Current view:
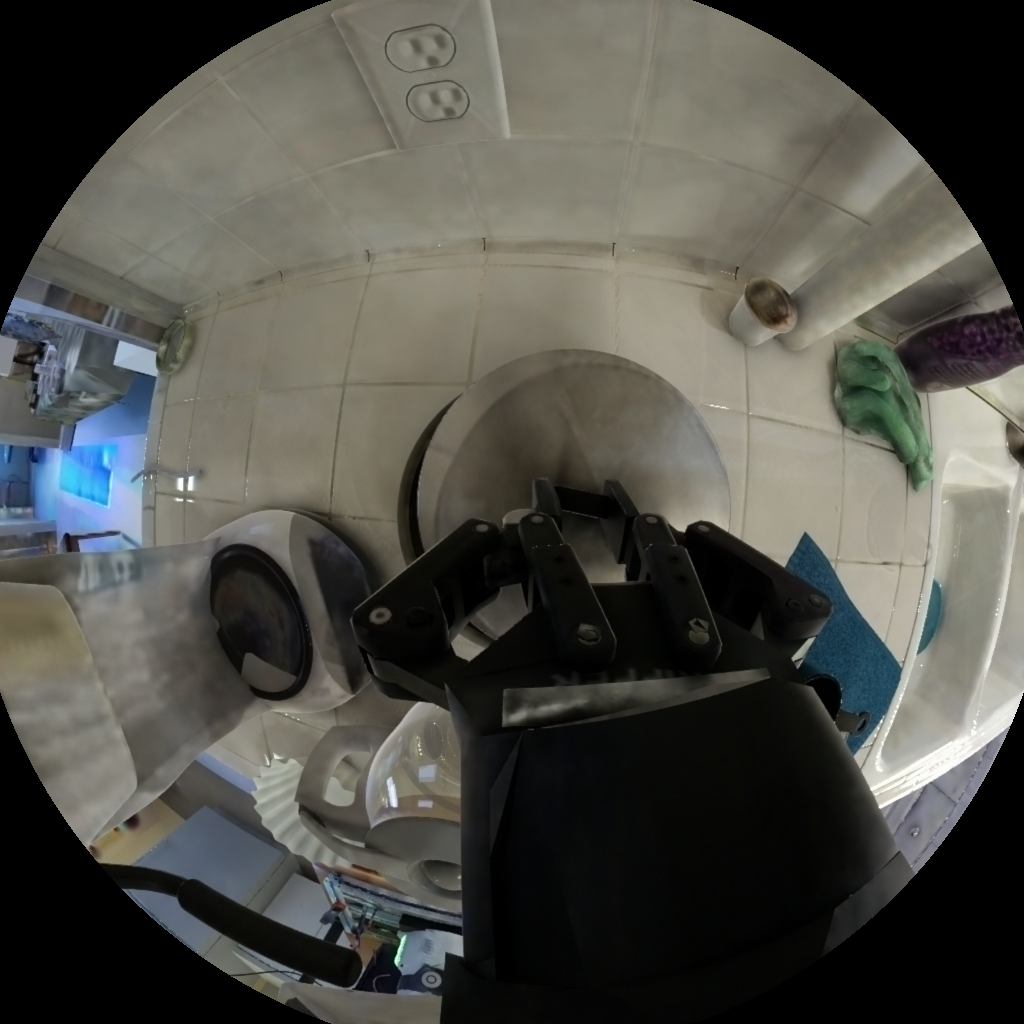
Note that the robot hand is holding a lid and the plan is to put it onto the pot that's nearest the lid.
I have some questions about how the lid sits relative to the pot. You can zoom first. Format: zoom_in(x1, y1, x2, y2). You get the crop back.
zoom_in(290, 160, 820, 690)
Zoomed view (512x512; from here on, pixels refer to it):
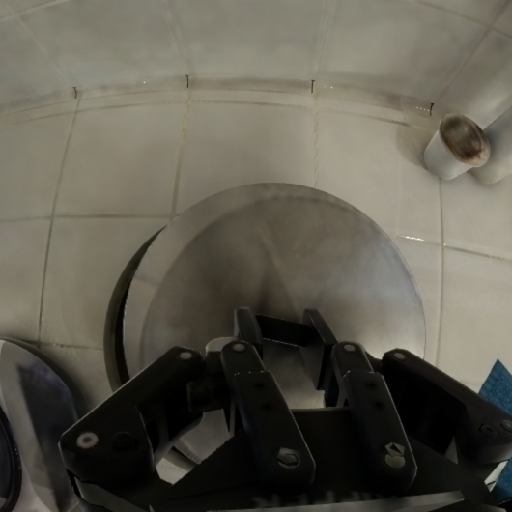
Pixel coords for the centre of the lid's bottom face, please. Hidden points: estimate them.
x=277, y=333
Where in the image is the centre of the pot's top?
x=240, y=344
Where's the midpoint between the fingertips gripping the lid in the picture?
x=275, y=326
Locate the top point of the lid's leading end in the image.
x=273, y=181
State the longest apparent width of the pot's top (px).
281
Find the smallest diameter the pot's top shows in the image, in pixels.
277
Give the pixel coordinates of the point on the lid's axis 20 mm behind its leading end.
x=278, y=332
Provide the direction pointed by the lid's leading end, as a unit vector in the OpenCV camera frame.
[0.12, 0.00, 0.99]
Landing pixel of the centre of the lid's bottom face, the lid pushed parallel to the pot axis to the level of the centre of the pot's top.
x=275, y=332
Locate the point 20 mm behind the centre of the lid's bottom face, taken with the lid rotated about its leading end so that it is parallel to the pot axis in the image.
x=279, y=333
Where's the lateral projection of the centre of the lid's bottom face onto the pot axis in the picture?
x=239, y=345
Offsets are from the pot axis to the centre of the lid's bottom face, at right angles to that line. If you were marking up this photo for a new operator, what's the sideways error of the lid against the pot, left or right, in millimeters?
Right, 20.5 mm
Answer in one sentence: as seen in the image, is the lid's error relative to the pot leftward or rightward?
Its error is rightward.
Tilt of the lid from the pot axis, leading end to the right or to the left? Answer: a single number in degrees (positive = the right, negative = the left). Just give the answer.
1
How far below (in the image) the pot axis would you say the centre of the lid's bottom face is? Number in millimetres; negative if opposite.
-7.1
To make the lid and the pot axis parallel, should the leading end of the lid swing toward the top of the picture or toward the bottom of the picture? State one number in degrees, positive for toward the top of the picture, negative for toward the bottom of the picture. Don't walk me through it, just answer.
2
